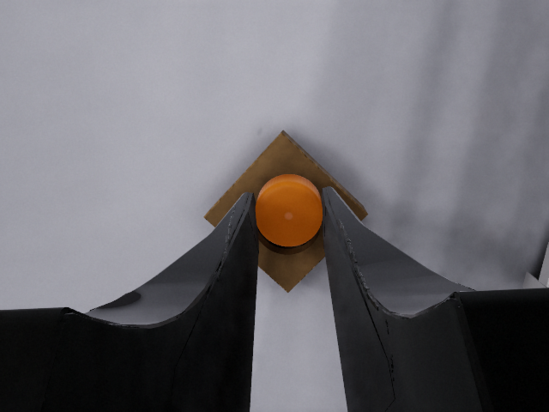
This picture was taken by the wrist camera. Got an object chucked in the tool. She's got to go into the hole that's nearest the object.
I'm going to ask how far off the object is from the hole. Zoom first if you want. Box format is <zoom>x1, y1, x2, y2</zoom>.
<zoom>210, 100, 400, 290</zoom>
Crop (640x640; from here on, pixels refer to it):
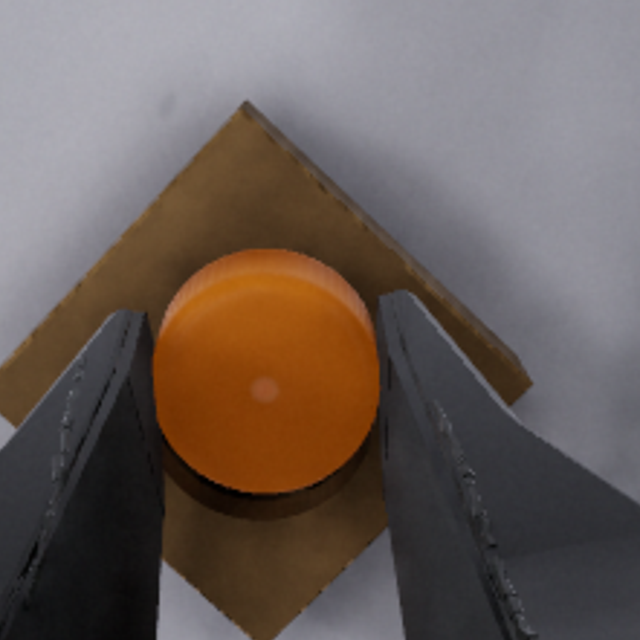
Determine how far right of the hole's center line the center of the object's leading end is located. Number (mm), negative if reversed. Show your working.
Leading end at (266, 355), hole at (260, 410)
Gap along the axis ≈ 4.7 mm
Pushed straight in, it lands at (267, 345)
Its miss has a component of 7.2 px right
Scale that way ≈ 10.1 px/mm
Offset = 7.2 / 10.1 = 0.7 mm
Answer: 0.7
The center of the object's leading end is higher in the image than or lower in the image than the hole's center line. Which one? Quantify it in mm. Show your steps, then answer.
Leading end at (266, 355), hole at (260, 410)
Gap along the axis ≈ 4.7 mm
Pushed straight in, it lands at (267, 345)
Its miss has a component of 65.2 px up in the image
Scale that way ≈ 9.83 px/mm
Offset = 65.2 / 9.83 = 6.6 mm
Answer: 6.6 mm higher
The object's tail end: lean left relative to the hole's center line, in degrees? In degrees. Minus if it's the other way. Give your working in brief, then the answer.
Leading end at (266, 355)
10 mm back along its center line: (264, 386)
If it were straight, that would be at (264, 379)
The difference has a component of 0.3 px right
At about 11.12 px/mm, that's 0.3 / 11.12 = 0.0 mm
Its tail end leans asin(0.0 / 10) = 0° that way
Answer: 0
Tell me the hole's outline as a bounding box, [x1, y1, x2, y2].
[145, 296, 375, 520]
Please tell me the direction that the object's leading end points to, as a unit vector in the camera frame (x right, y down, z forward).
[0.05, -0.28, 0.96]
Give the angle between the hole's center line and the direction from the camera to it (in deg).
14
